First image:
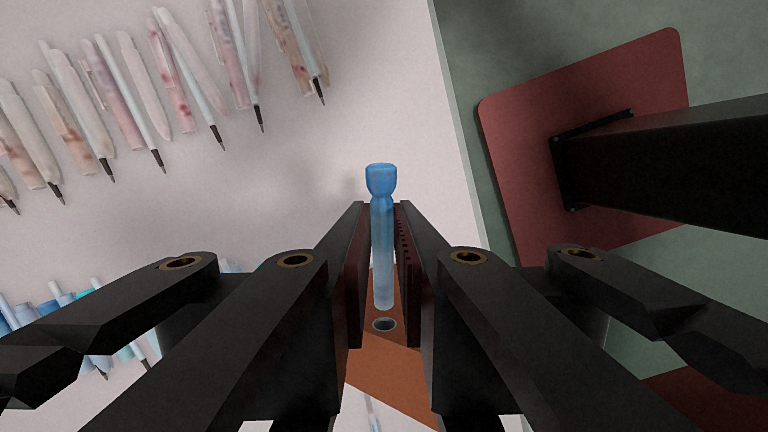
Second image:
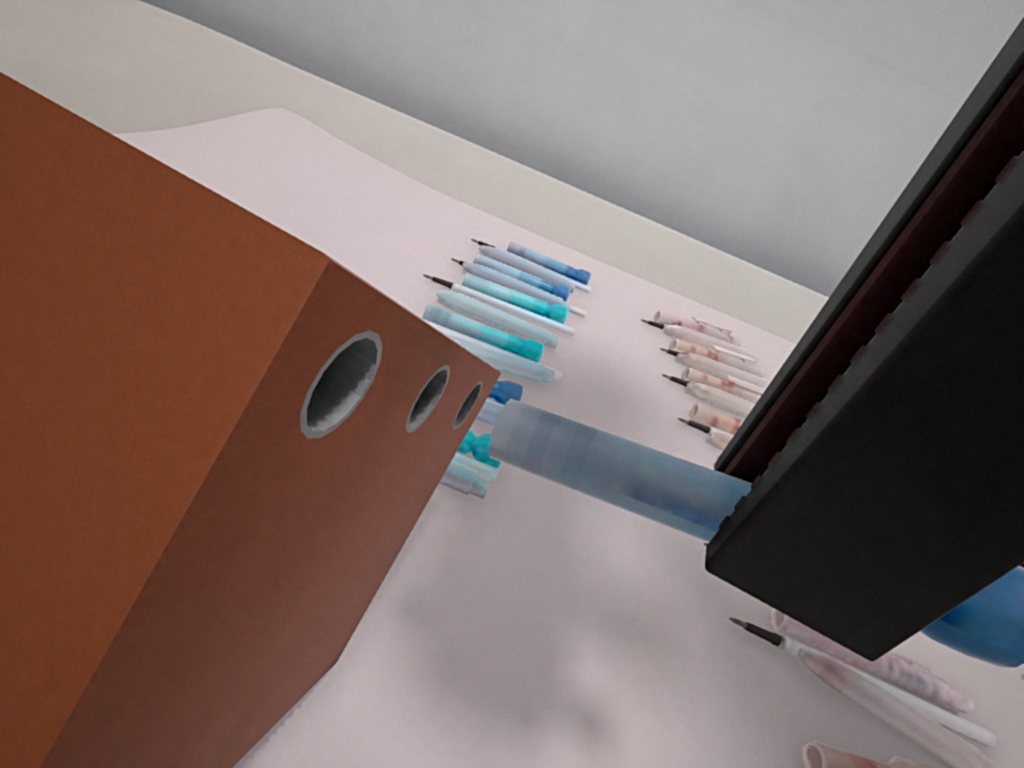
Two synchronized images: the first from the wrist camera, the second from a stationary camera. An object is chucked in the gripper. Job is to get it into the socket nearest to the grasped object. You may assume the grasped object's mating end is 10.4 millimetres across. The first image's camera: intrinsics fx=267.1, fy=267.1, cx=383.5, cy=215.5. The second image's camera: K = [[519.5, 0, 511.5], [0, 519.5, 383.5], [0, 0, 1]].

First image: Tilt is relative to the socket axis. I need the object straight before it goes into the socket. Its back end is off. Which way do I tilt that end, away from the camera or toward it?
Away from the camera.
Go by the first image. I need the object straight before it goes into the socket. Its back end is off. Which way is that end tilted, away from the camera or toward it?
Toward the camera.
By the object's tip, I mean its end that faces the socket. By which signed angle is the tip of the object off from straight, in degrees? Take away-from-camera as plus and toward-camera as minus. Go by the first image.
+12°
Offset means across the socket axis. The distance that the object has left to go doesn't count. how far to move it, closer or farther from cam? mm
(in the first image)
farther, 2.6 mm
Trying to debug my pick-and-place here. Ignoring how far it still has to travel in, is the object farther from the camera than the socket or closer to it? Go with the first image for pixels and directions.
Closer
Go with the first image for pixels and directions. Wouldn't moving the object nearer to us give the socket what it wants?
No
